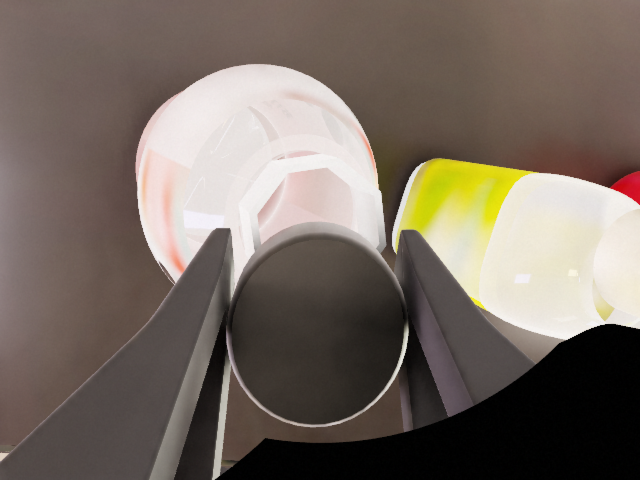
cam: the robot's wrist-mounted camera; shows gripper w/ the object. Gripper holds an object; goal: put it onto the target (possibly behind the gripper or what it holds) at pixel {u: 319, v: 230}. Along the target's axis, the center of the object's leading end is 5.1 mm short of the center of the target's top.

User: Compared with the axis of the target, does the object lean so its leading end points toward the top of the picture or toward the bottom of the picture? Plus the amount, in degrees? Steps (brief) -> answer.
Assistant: Leading end at (315, 311)
10 mm back along its center line: (316, 325)
If it were straight, that would be at (330, 327)
The difference has a component of 2.8 px toward the top of the picture
At about 5.7 px/mm, that's 2.8 / 5.7 = 0.5 mm
Its tail end leans asin(0.5 / 10) = 3° that way, so its leading end points toward the bottom of the picture
=> 3 deg down
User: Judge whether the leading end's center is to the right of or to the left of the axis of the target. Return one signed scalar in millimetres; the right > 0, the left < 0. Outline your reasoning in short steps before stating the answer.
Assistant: Leading end at (315, 311), target at (319, 230)
Gap along the axis ≈ 5.1 mm
Pushed straight on, it lands at (308, 303)
Its miss has a component of 11.0 px to the left
Scale that way ≈ 5.15 px/mm
Offset = 11.0 / 5.15 = 2.1 mm
=> -2.1
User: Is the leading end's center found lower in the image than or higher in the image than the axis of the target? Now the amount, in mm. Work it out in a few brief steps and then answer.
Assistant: Leading end at (315, 311), target at (319, 230)
Gap along the axis ≈ 5.1 mm
Pushed straight on, it lands at (308, 303)
Its miss has a component of 73.1 px toward the bottom of the picture
Scale that way ≈ 5.19 px/mm
Offset = 73.1 / 5.19 = 14.1 mm
=> 14.1 mm lower
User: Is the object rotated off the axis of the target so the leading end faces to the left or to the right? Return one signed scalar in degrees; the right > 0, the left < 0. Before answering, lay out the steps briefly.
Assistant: Leading end at (315, 311)
10 mm back along its center line: (316, 325)
If it were straight, that would be at (330, 327)
The difference has a component of 12.8 px to the left
At about 5.73 px/mm, that's 12.8 / 5.73 = 2.2 mm
Its tail end leans asin(2.2 / 10) = 13° that way, so its leading end points to the right
=> 13
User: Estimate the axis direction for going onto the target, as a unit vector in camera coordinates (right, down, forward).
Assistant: [-0.26, -0.18, 0.95]
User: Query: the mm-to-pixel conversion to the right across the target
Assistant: 5.2
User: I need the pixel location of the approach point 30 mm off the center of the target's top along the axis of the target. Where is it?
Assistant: (372, 263)
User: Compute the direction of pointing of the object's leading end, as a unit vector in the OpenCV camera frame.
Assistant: [-0.04, -0.13, 0.99]
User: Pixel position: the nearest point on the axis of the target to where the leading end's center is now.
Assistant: (326, 234)
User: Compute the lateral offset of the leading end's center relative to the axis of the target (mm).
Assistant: 14.2
